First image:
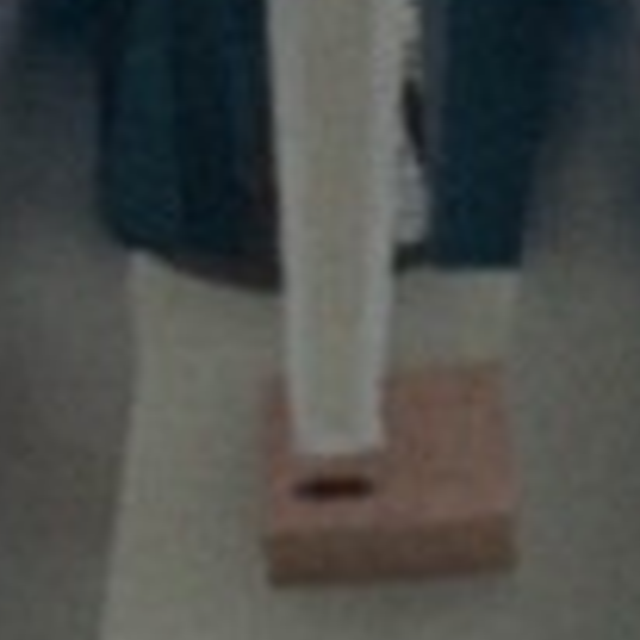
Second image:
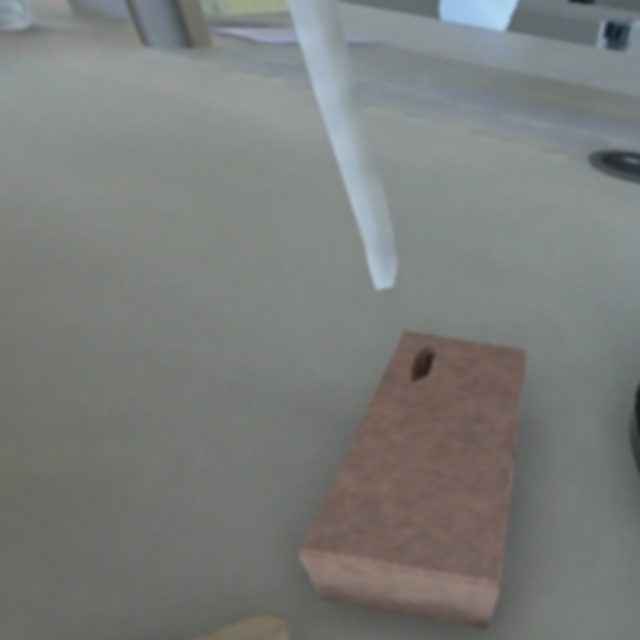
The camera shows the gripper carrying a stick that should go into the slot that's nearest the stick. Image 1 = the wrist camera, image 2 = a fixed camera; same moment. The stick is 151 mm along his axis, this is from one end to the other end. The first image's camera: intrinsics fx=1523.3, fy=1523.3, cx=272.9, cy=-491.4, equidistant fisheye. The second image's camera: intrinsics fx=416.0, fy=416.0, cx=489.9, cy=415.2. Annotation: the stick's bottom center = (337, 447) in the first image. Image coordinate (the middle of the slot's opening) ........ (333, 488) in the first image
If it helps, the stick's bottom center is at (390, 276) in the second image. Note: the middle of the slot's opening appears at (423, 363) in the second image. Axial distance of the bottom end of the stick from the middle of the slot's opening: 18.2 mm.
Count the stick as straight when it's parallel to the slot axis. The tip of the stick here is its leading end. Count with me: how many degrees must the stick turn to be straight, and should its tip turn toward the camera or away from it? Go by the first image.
10 degrees, toward the camera.
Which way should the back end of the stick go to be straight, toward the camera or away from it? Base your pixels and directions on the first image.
Away from the camera, by 10°.
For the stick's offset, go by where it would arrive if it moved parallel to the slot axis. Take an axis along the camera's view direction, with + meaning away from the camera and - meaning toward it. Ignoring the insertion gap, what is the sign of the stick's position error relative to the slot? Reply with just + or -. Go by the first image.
-
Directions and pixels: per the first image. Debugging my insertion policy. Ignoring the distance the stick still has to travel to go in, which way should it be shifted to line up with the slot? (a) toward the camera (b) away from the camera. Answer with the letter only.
b
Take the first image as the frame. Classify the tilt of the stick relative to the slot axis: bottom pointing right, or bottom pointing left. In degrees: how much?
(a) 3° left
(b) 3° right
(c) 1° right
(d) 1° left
a
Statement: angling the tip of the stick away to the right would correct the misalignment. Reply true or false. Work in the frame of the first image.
true
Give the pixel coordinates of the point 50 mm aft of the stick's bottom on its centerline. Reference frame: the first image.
(340, 254)
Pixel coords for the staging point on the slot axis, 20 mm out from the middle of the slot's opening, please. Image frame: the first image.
(324, 410)
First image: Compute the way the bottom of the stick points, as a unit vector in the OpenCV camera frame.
[0.03, 0.84, 0.54]
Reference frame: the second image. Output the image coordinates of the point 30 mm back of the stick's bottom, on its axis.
(318, 24)
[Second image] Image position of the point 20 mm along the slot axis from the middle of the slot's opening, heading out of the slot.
(420, 266)
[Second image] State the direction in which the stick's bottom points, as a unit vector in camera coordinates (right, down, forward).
[0.08, 0.66, 0.75]
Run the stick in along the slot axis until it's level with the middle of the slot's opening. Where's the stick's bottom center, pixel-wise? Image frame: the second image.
(398, 363)
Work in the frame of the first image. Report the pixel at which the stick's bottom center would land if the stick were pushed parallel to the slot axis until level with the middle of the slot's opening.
(345, 517)
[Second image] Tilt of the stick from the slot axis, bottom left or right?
Right
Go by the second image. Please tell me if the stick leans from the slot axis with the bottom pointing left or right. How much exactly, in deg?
Right, 10°
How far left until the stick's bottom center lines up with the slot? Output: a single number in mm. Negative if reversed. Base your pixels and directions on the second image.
-4.8
